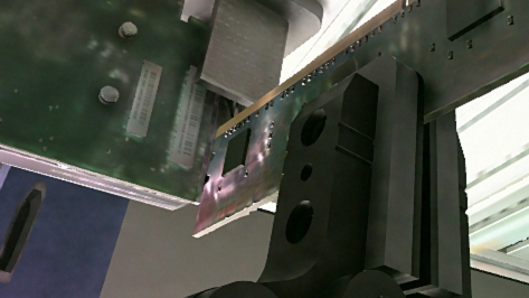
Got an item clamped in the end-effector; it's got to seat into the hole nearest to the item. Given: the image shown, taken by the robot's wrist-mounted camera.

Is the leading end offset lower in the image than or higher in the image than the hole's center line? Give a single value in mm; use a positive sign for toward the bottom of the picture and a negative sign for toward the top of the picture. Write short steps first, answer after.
Leading end at x=207, y=180, hole at x=20, y=228
Gap along the axis ≈ 137.1 mm
Pushed straight in, it lands at x=43, y=279
Its miss has a component of 46.3 px toward the bottom of the picture
Scale that way ≈ 2.53 px/mm
Offset = 46.3 / 2.53 = 18.3 mm
Final answer: 18.3
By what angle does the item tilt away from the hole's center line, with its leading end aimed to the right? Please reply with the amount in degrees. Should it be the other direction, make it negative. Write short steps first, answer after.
Leading end at x=207, y=180
50 mm back along its center line: x=329, y=105
If it were straight, that would be at x=326, y=108
The difference has a component of 2.6 px to the right
At about 4.15 px/mm, that's 2.6 / 4.15 = 0.6 mm
Its back end leans asin(0.6 / 50) = 1° that way, so its leading end points to the left
Final answer: -1
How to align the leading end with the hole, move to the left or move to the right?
Left
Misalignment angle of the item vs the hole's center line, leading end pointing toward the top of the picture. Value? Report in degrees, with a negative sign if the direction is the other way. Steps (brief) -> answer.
Leading end at x=207, y=180
50 mm back along its center line: x=329, y=105
If it were straight, that would be at x=326, y=108
The difference has a component of 3.6 px toward the top of the picture
At about 4.26 px/mm, that's 3.6 / 4.26 = 0.8 mm
Its back end leans asin(0.8 / 50) = 1° that way, so its leading end points toward the bottom of the picture
Final answer: -1
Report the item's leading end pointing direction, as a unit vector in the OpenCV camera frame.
[-0.66, 0.40, 0.64]
